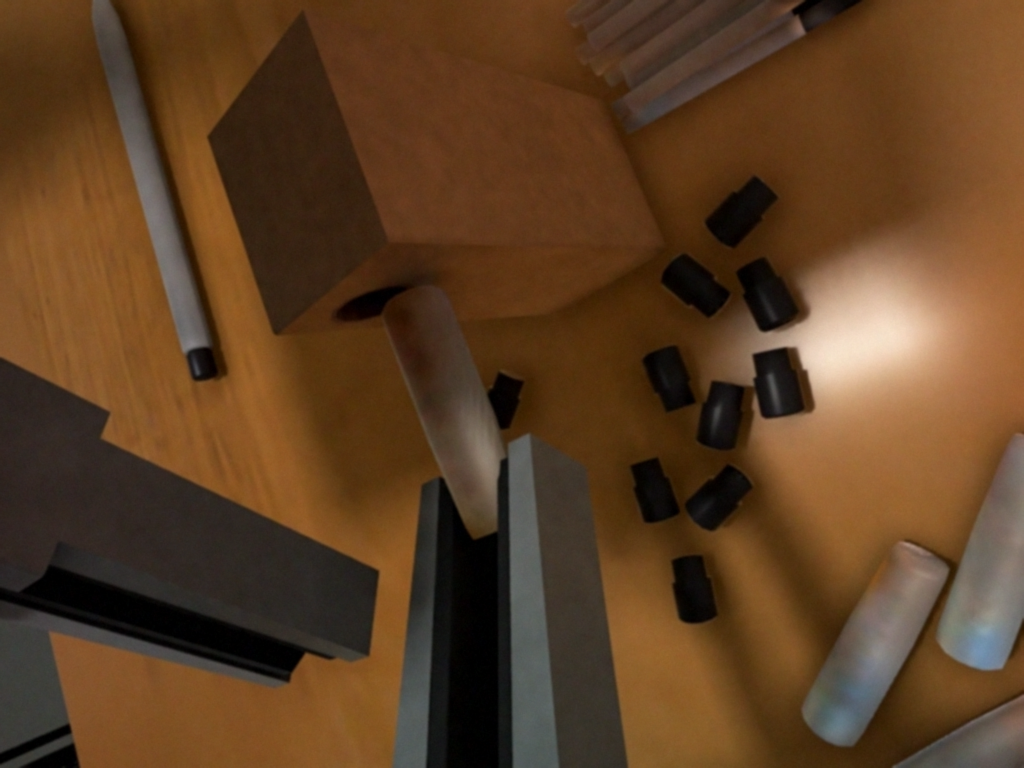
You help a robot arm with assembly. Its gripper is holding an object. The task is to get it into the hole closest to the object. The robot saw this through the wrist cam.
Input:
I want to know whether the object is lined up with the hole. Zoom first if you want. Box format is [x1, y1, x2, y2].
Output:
[240, 210, 590, 560]
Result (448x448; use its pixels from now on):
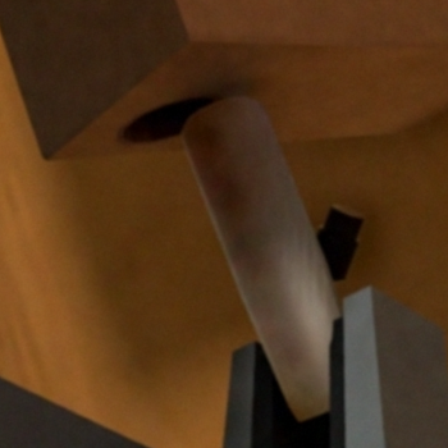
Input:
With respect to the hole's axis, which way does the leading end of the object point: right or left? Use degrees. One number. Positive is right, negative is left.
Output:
-1
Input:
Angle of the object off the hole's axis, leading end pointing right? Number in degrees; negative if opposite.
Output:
-1
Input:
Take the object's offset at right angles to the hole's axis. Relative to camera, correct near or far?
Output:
Far
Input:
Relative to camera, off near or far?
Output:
Near
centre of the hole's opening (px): (171, 120)
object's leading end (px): (218, 111)
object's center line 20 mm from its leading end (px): (277, 263)
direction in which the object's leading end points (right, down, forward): [-0.37, -0.92, 0.14]
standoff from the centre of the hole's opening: 1 mm
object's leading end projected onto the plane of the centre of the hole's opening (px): (215, 103)
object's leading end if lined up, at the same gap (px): (174, 128)
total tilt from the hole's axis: 1°
